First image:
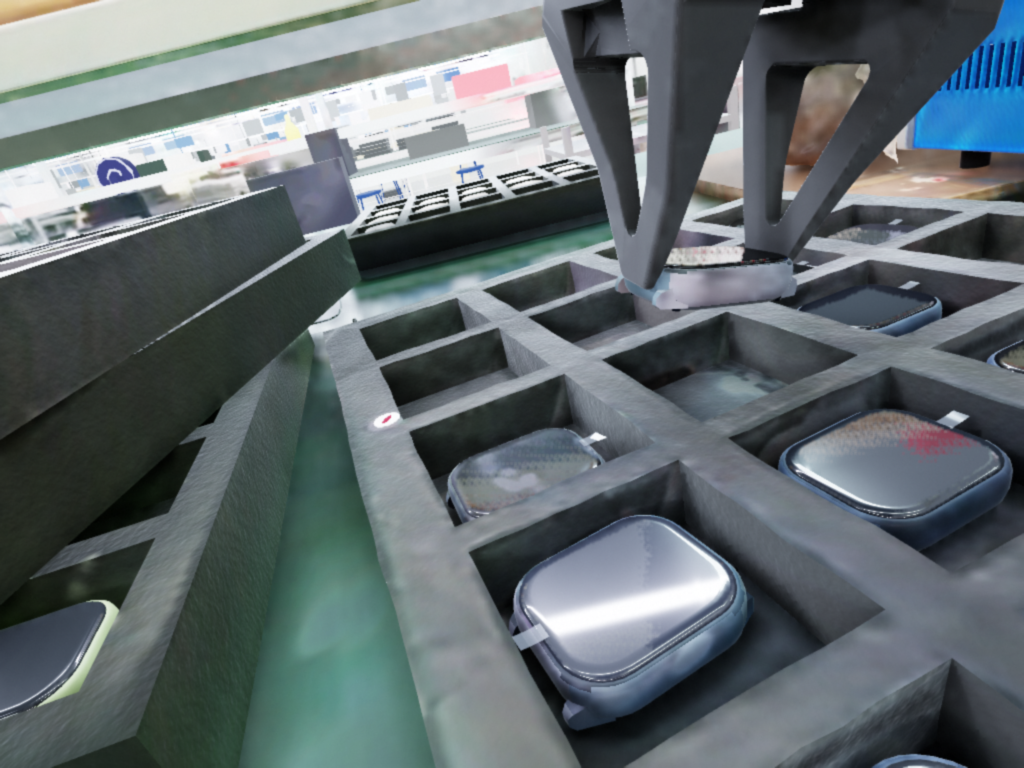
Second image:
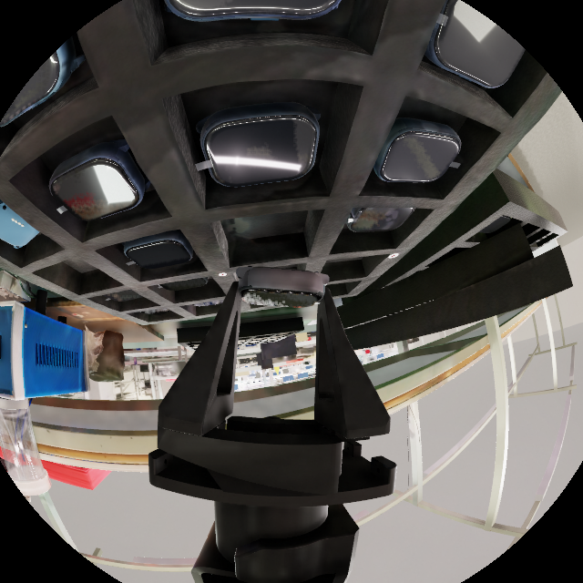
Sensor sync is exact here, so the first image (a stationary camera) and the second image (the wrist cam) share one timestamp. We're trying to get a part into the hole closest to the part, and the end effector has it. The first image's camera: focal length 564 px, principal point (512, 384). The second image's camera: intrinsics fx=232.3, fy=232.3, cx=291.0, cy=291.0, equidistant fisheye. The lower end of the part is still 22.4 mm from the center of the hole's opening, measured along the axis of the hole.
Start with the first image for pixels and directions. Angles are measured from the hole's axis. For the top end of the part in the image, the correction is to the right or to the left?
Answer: left
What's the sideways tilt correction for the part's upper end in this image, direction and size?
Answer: Left, 9°
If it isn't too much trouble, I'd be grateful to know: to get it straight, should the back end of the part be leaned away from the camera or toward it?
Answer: Toward
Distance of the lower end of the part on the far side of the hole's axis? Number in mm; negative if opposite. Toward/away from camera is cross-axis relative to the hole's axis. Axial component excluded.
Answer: -2.8
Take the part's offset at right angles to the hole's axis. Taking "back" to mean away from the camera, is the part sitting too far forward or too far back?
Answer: too far forward
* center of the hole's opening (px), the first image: (717, 357)
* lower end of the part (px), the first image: (701, 299)
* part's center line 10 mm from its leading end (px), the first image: (704, 268)
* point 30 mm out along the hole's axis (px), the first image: (711, 272)
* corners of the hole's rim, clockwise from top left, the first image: (599, 359), (728, 311), (861, 355), (701, 423)
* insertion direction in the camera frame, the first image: [0.22, 0.88, 0.43]
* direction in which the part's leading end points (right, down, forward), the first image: [0.03, 0.93, 0.35]
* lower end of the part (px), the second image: (281, 275)
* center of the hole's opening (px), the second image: (268, 242)
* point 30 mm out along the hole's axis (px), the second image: (275, 289)
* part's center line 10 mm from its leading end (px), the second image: (280, 293)
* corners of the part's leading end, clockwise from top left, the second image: (246, 262), (322, 269), (308, 286), (247, 281)
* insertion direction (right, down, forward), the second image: [-0.16, -0.95, 0.27]
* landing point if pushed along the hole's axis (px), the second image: (275, 241)
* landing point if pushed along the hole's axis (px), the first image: (706, 362)
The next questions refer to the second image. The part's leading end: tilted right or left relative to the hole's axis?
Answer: right
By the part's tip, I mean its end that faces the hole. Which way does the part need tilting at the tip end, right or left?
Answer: Left
